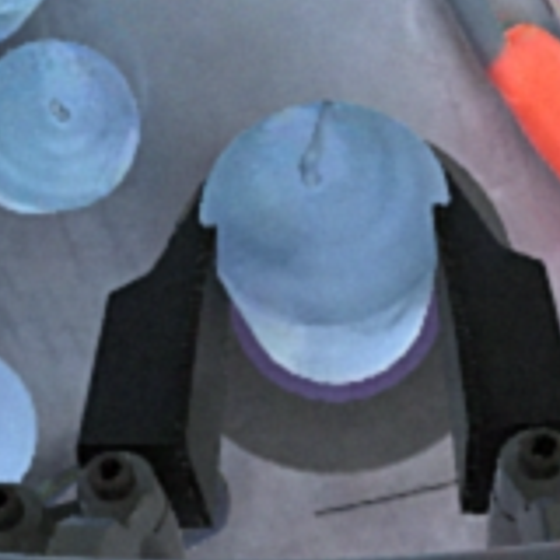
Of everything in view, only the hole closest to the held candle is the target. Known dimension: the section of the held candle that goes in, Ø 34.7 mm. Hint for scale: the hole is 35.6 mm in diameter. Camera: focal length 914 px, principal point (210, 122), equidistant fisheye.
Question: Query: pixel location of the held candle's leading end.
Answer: (338, 301)

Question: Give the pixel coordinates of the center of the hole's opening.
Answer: (336, 292)

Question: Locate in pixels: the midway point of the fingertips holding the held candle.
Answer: (325, 179)

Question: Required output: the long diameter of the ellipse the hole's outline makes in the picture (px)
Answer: 183 px

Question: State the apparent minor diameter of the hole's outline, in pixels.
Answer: 178 px

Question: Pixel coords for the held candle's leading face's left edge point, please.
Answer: (251, 304)

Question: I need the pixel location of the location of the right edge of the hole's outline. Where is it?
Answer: (427, 288)

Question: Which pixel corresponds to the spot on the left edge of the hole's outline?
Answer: (246, 295)

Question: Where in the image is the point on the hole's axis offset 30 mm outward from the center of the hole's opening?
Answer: (327, 268)

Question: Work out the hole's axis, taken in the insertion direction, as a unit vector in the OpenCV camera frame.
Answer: [0.19, 0.31, 0.93]

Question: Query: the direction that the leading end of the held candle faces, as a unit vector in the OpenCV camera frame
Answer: [0.18, 0.54, 0.83]

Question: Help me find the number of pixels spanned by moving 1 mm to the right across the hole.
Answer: 5.1

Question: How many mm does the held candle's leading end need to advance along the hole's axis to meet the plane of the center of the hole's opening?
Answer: Unclear from nearly end-on: about 0 to 18 mm. A side view would help.

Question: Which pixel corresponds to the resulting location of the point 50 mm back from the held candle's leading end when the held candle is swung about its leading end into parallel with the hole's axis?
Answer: (319, 258)

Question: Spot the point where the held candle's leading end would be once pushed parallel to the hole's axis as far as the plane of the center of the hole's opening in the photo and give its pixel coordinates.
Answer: (339, 305)

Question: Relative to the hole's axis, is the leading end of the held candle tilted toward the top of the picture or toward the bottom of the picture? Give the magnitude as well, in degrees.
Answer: down, 14°

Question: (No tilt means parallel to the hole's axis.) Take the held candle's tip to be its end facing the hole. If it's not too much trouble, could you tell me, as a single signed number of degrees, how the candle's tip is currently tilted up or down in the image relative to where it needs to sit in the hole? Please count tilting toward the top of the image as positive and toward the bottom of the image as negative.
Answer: -14°

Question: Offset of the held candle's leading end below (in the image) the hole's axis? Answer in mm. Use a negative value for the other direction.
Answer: +2.6

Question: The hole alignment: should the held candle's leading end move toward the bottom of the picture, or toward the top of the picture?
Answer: up
